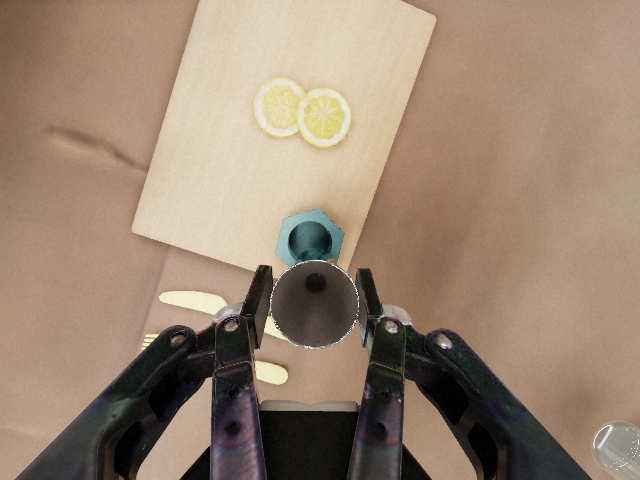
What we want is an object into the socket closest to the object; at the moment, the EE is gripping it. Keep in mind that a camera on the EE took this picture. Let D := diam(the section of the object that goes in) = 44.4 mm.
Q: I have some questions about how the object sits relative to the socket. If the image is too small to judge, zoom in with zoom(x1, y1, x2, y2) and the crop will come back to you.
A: zoom(240, 170, 410, 340)
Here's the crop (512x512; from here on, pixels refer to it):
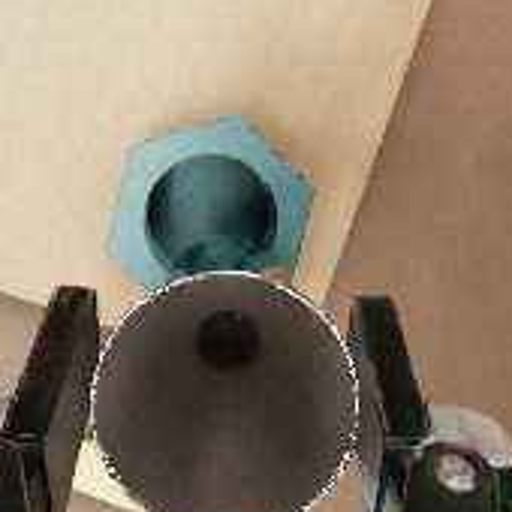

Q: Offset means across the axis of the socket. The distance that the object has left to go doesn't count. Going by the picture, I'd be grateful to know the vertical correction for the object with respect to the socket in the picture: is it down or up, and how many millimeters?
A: Up, 26.5 mm

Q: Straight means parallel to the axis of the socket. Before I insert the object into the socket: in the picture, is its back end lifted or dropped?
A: Lifted

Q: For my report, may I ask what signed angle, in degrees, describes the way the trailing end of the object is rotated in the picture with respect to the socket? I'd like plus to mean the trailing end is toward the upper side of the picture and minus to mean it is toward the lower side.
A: +3°

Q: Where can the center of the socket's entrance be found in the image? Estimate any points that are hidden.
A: (211, 220)

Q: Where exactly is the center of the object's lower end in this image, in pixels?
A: (228, 302)

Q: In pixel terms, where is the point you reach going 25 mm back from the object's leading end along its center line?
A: (227, 315)

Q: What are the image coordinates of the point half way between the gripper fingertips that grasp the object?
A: (230, 328)

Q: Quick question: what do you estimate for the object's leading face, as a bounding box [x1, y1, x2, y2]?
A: [161, 235, 295, 369]

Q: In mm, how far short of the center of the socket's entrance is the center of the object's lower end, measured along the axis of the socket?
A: Can't tell exactly from nearly end-on: probably 1 to 27 mm. A look from the side would help.

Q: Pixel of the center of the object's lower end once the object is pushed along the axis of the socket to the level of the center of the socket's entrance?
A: (227, 298)
